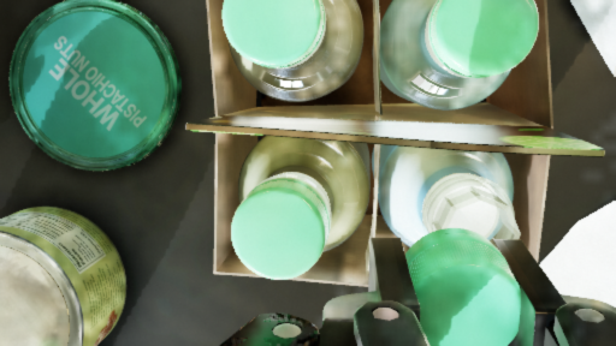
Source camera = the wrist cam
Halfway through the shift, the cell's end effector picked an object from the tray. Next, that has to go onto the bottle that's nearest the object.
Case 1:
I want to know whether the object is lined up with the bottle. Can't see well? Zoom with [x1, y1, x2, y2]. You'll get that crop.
[320, 86, 580, 346]
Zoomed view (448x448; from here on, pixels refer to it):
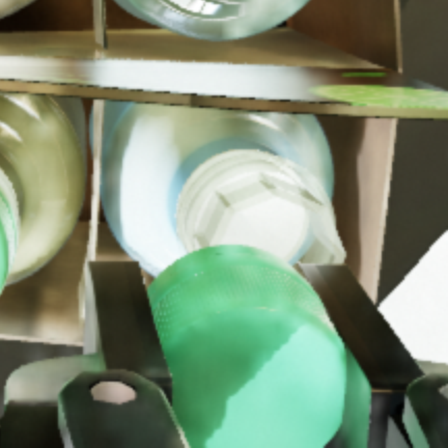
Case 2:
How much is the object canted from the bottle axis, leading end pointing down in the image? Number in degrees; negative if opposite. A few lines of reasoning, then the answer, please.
Leading end at (225, 327)
10 mm back along its center line: (239, 362)
If it were straight, that would be at (236, 349)
The difference has a component of 12.8 px down in the image
At about 7.42 px/mm, that's 12.8 / 7.42 = 1.7 mm
Its back end leans asin(1.7 / 10) = 10° that way, so its leading end points up in the image
Answer: -10
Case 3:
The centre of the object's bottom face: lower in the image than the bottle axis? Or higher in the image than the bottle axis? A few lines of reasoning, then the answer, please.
Leading end at (225, 327), bottle at (275, 255)
Gap along the axis ≈ 16.0 mm
Pushed straight on, it lands at (210, 296)
Its miss has a component of 42.4 px down in the image
Scale that way ≈ 6.44 px/mm
Offset = 42.4 / 6.44 = 6.6 mm
Answer: lower
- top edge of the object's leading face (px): (231, 243)
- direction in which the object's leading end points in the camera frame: [0.02, -0.31, 0.95]
